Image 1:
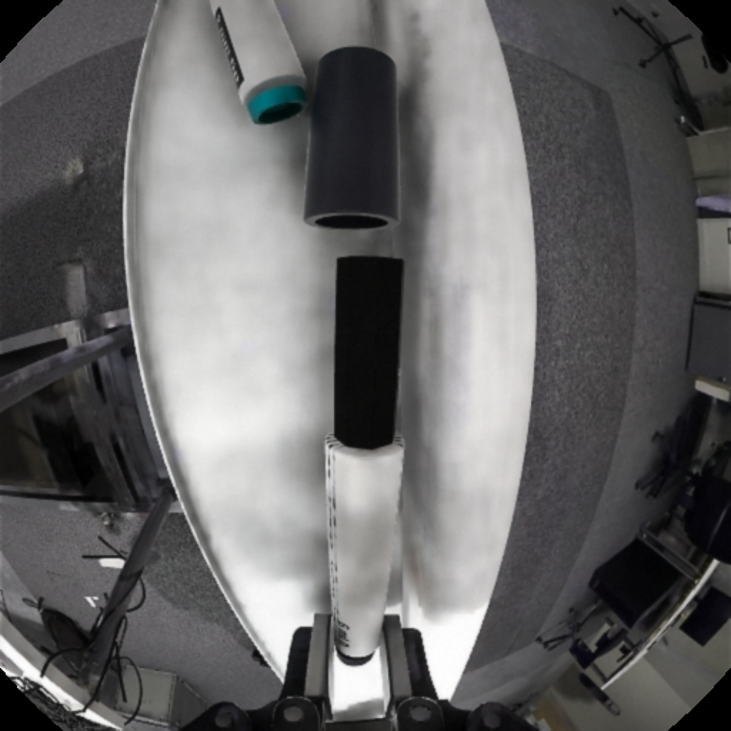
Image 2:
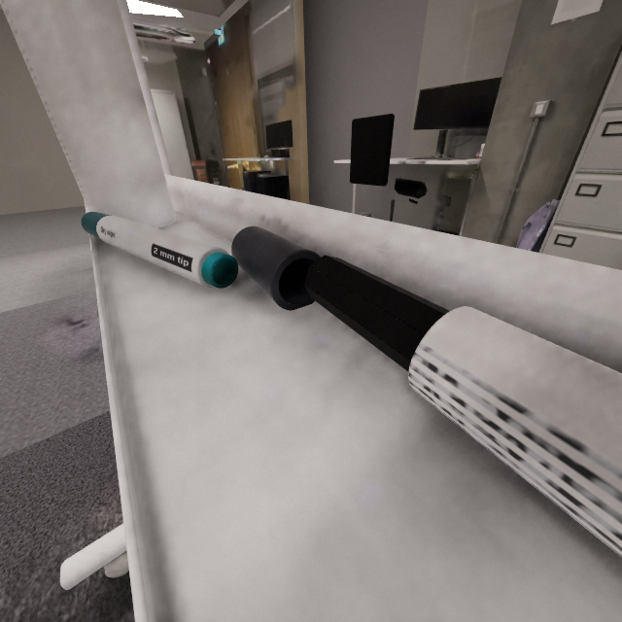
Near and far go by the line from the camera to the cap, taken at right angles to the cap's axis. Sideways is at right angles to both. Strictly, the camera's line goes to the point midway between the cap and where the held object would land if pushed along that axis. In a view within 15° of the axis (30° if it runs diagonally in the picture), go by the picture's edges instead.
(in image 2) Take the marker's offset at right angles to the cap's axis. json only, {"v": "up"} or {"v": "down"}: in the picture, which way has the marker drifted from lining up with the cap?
{"v": "up"}
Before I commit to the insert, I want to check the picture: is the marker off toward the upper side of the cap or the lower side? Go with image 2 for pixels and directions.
It's off toward the upper side in the picture.
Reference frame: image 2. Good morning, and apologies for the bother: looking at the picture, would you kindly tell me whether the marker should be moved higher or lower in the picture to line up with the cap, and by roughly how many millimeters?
Lower, by 4.9 mm
